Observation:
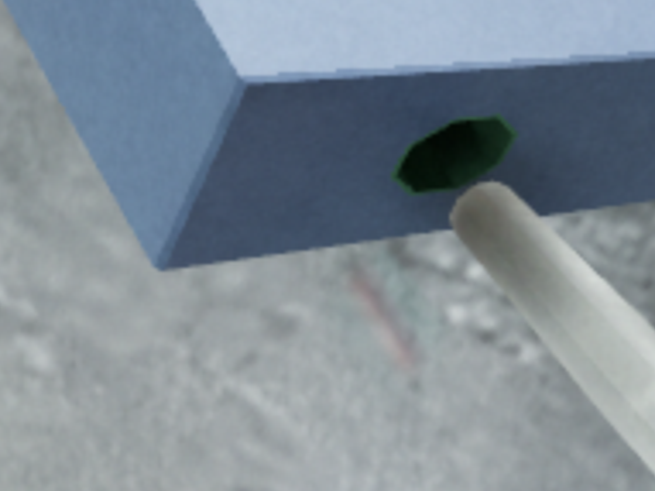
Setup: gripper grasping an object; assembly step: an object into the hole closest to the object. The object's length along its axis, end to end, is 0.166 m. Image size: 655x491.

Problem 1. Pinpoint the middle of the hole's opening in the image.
[455, 155]

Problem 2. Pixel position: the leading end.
[475, 202]

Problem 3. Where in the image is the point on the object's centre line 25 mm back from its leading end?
[634, 376]

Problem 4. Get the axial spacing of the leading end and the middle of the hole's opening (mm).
1 mm

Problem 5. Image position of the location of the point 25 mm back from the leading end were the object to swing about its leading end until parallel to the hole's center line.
[597, 405]

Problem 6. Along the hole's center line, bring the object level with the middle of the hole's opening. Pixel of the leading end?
[470, 194]

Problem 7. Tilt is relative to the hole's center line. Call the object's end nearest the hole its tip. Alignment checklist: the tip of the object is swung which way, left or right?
left

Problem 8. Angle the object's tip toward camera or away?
toward

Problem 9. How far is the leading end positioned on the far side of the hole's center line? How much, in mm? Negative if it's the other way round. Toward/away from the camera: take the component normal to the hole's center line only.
+8
